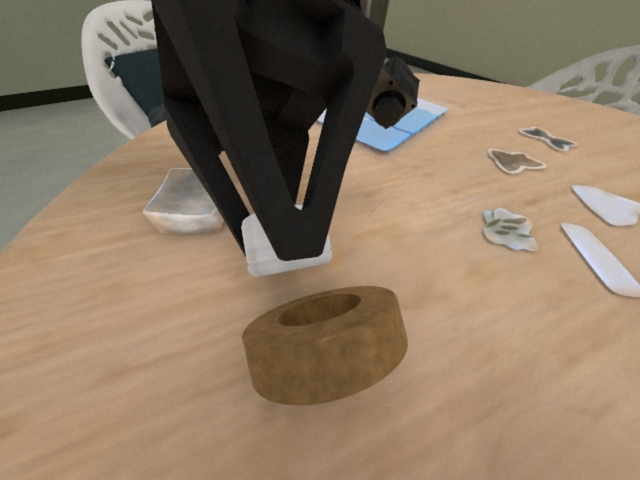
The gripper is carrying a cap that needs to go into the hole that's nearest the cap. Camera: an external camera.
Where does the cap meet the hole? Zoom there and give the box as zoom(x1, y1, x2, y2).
zoom(160, 180, 410, 430)
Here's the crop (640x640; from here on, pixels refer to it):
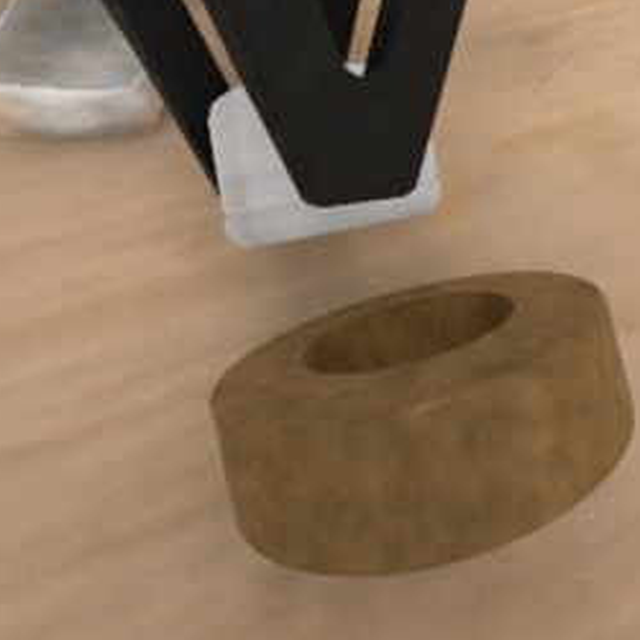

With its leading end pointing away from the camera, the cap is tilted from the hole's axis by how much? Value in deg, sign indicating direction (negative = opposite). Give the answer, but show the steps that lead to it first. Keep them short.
If it were straight, the cap would be seen about 86° from end-on
It's seen about 89° from end-on
Its rear end leans 89 - 86 = 3° away from the camera, so its leading end points towards the camera
=> -3

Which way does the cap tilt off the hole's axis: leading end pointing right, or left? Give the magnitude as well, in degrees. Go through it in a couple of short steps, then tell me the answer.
Leading end at (340, 228)
10 mm back along its center line: (329, 164)
If it were straight, that would be at (325, 165)
The difference has a component of 3.9 px right
At about 6.58 px/mm, that's 3.9 / 6.58 = 0.6 mm
Its rear end leans asin(0.6 / 10) = 3° that way, so its leading end points left
=> Left, 3 degrees

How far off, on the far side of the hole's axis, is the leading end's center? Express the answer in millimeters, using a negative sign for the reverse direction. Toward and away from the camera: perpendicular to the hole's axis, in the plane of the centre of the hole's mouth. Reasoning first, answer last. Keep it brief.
Leading end at (340, 228), hole at (408, 326)
Gap along the axis ≈ 18.1 mm
Pushed straight in, it lands at (367, 345)
Its miss has a component of 7.7 px towards the camera
Scale that way ≈ 1.78 px/mm
Offset = 7.7 / 1.78 = 4.3 mm
=> -4.3
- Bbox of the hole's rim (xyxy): [301, 292, 514, 373]
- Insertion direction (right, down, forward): [0.24, 0.97, -0.04]
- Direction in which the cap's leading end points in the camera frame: [0.18, 0.98, -0.09]
